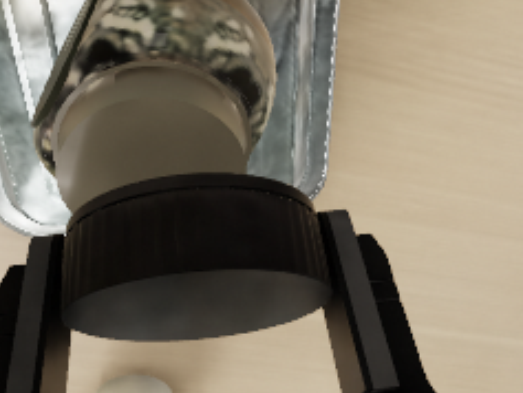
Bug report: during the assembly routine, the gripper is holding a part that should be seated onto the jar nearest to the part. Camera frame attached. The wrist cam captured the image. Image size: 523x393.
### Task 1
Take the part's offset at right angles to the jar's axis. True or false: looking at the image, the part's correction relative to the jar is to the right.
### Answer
False

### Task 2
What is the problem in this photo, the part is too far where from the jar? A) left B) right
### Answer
B

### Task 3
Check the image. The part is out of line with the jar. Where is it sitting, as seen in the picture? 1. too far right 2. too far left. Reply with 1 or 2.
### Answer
1

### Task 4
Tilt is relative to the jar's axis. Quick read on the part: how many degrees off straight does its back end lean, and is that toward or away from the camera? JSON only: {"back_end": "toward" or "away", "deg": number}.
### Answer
{"back_end": "away", "deg": 22.8}

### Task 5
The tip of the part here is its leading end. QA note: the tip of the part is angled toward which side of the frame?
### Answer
Left
